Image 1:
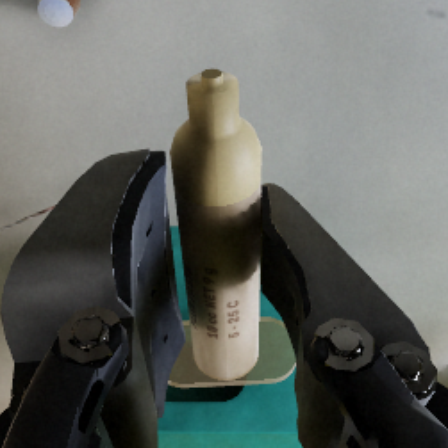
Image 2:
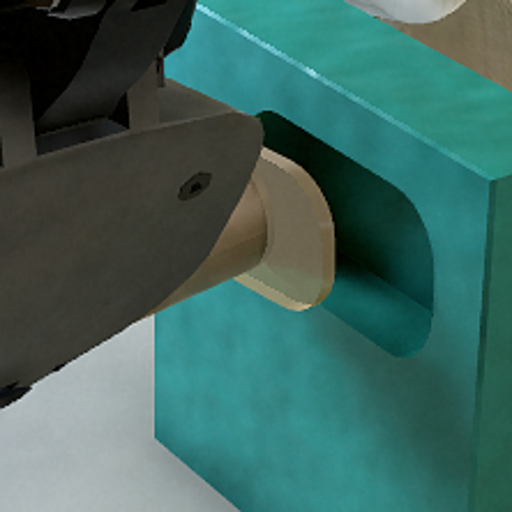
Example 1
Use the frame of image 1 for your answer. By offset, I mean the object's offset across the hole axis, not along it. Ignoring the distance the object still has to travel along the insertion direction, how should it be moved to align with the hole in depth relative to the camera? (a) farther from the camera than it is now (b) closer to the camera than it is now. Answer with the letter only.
b
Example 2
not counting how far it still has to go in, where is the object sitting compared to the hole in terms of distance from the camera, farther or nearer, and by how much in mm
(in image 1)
farther, 1.9 mm
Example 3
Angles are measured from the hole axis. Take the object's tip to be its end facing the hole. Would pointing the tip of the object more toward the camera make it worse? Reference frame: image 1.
Yes
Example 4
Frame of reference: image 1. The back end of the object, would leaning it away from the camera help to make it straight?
No
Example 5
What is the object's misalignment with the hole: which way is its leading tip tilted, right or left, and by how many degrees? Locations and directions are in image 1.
Right, 7 degrees
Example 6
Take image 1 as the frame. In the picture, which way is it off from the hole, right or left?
right
